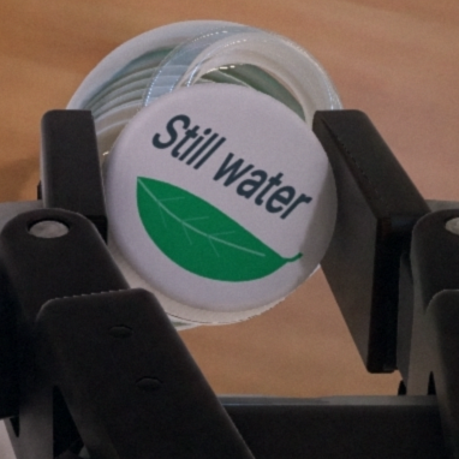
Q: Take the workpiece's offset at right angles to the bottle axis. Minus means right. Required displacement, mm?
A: -11 mm
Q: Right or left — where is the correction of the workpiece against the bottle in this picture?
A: Right
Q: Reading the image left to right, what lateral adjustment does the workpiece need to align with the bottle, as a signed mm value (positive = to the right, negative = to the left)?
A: +11 mm
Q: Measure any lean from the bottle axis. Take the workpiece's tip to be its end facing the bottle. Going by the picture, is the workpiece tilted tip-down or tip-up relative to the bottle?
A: tip-down
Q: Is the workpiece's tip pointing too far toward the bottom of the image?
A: Yes
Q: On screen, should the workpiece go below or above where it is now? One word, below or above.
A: above
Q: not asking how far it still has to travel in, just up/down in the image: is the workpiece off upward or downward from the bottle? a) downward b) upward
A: a
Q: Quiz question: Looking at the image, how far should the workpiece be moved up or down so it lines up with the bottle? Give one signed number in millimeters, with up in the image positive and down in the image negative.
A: +18 mm
